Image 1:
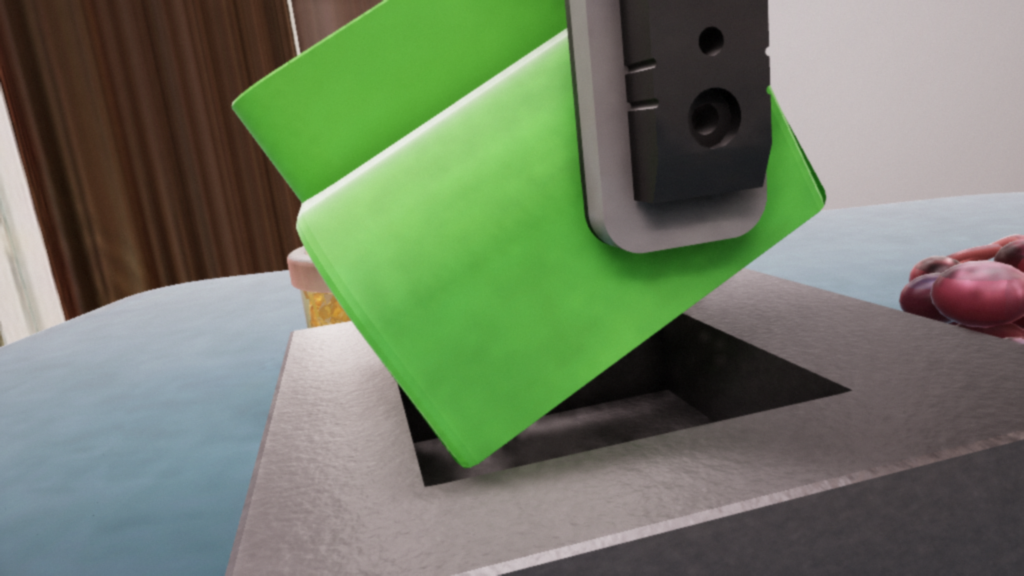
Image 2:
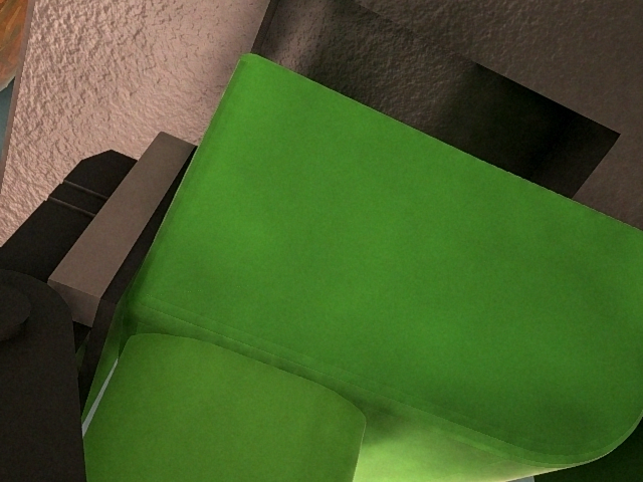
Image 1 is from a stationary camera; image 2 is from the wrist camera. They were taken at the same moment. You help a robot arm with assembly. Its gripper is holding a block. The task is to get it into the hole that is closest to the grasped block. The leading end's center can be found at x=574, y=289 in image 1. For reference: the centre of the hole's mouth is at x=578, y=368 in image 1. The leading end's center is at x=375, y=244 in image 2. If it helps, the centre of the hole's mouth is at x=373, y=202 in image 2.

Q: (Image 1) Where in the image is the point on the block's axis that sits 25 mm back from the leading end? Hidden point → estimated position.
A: x=500, y=170

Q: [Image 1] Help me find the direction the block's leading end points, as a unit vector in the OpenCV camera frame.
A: [0.52, 0.79, 0.31]

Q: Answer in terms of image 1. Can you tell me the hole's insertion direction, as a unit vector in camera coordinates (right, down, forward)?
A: [0.12, 0.97, 0.21]

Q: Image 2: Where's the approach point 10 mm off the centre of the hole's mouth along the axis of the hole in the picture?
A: x=370, y=229

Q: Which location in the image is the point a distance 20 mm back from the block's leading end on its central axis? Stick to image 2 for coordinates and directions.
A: x=347, y=347

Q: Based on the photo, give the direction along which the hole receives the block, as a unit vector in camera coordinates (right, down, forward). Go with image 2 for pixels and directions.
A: [0.11, -0.54, 0.83]

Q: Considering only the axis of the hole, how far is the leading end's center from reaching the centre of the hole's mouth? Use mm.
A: 15 mm

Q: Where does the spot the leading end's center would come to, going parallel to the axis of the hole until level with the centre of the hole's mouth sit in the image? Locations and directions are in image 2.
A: x=378, y=201

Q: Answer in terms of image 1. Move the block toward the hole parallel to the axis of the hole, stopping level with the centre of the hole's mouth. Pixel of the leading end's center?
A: x=582, y=369

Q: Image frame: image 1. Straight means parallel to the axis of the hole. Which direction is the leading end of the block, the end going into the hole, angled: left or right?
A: right

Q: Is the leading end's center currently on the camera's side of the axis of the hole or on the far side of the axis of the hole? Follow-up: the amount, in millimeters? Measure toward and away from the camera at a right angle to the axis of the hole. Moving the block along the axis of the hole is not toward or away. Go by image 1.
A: 1 mm to the camera's side

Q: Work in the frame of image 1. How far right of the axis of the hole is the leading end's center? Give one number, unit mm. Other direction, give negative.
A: 1

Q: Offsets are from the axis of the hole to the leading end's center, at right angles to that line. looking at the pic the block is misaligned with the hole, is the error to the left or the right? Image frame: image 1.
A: to the right

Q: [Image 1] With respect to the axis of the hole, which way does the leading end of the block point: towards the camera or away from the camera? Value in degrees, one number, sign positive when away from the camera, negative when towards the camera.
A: 10

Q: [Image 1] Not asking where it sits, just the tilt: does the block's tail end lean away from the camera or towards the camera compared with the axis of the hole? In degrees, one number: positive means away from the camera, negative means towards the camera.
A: -10

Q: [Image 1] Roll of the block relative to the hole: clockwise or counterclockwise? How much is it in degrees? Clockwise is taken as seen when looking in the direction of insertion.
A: 1° counterclockwise

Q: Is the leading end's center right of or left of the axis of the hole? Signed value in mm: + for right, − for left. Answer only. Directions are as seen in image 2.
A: 1

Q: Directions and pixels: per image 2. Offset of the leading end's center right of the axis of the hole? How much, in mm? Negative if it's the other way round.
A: 1
